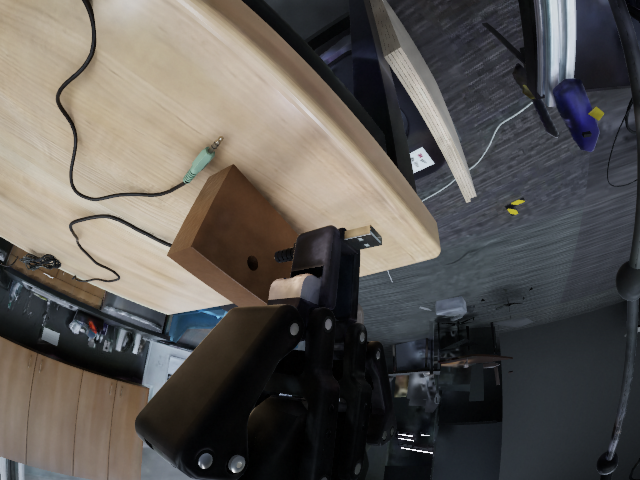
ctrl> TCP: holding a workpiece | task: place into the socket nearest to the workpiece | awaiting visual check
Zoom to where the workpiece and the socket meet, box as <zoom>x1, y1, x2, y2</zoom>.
<zoom>200, 210, 300, 310</zoom>
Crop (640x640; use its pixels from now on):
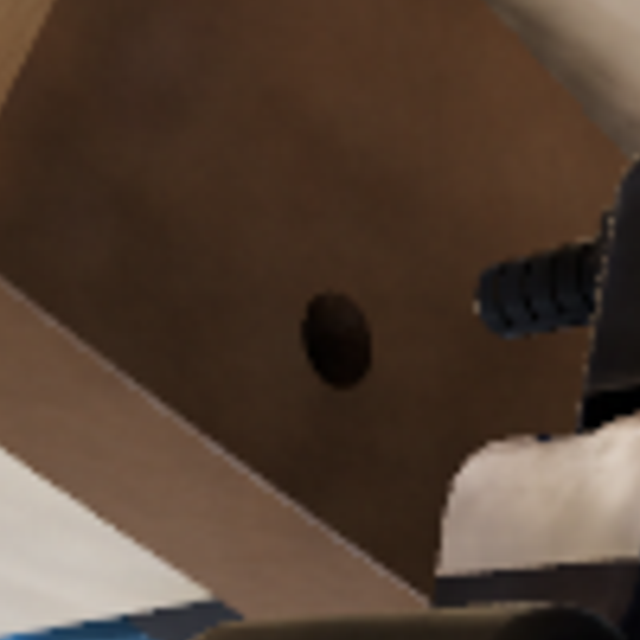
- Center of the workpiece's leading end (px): [498, 302]
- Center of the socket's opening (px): [337, 340]
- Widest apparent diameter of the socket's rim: 100 px
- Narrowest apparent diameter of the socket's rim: 67 px
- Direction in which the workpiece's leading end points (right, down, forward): [-0.82, 0.20, 0.54]
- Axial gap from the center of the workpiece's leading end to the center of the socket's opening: 21.5 mm
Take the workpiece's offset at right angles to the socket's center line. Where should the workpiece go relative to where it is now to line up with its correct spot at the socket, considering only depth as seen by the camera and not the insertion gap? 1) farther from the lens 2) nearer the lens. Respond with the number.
1
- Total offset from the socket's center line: 3.0 mm
